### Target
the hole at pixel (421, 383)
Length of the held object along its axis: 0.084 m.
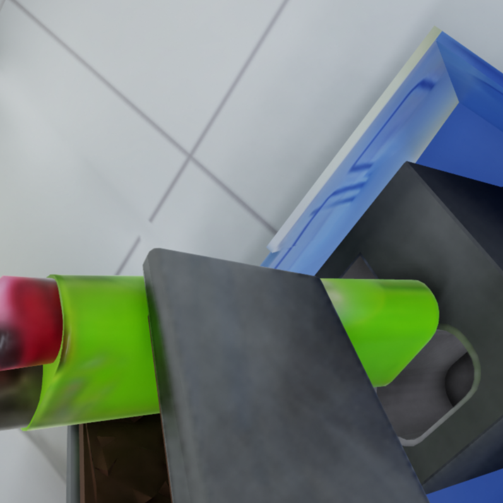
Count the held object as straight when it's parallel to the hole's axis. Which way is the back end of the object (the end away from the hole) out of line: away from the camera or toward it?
Away from the camera
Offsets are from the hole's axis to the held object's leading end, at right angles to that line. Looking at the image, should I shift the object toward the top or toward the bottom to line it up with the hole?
Shift it toward the bottom of the image.
